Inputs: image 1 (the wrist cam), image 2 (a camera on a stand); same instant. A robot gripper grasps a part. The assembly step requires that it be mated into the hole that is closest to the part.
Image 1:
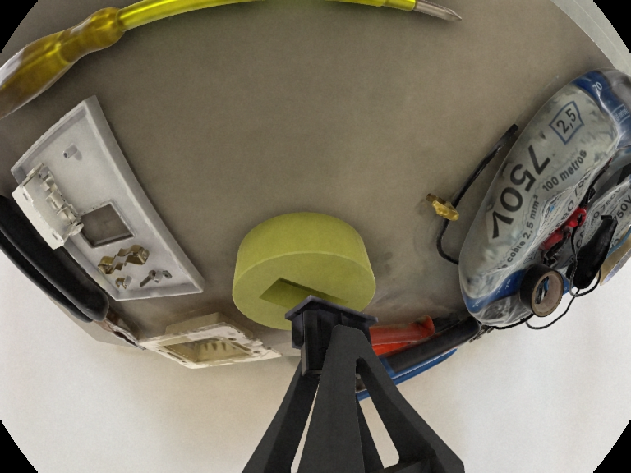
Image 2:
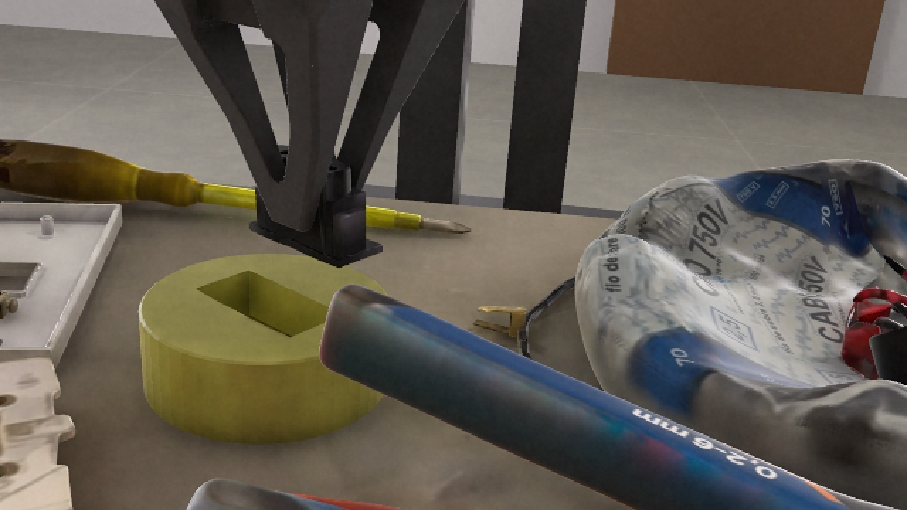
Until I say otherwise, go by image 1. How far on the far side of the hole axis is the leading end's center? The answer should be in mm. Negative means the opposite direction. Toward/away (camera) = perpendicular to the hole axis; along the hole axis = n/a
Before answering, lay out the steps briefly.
Image 1: leading end at [333, 316], hole at [304, 300]
Image 2: leading end at [314, 241], hole at [267, 301]
Let g be the gap along the axis, d the offset away from image 1's camera, and s the offset to the right in image 1
s ≈ 12.7 mm
In image 1 it looks 8.2 mm out along the axis: 0.85 g + 0.52 d - 0.03 s = 8.2
In image 2 it looks 18.3 mm out along the axis: 0.9 g - 0.44 d - 0.06 s = 18.3
Solving: g = 16.3 mm, d = -10.1 mm
Final answer: -10.1
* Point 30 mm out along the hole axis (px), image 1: [309, 355]
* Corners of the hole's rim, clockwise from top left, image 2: [193, 289], [249, 269], [343, 314], [288, 338]
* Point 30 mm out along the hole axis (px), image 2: [267, 208]
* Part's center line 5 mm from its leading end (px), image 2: [314, 226]
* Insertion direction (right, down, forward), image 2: [-0.07, 0.92, 0.39]
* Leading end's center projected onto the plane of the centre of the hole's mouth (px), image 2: [313, 289]
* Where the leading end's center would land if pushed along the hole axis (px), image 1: [329, 287]
